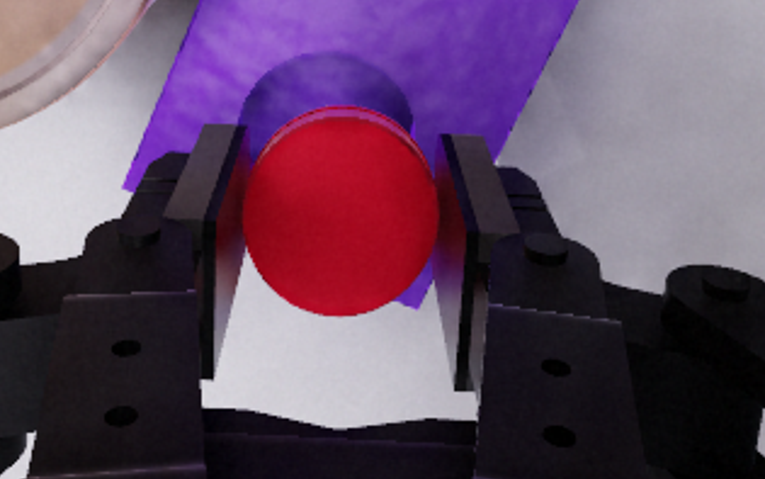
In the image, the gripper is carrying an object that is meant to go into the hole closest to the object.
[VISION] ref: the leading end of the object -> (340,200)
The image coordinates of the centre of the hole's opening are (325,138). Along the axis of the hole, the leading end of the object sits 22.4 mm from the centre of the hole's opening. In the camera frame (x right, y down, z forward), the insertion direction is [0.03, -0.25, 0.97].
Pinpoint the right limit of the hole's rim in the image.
(416,145)

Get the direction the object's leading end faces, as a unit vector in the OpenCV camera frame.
[0.02, -0.01, 1.00]

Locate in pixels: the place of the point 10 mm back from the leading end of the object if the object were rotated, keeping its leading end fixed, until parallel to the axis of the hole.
(339,228)

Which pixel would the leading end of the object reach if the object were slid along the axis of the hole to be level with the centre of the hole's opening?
(342,148)

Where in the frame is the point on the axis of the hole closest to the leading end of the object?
(320,189)

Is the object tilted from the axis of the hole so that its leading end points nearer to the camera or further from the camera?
further

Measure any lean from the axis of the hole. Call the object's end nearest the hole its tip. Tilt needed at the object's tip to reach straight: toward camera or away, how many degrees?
Toward, 14°

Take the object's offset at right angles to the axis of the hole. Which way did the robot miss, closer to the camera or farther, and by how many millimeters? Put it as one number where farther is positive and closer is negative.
+2 mm

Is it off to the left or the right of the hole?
right
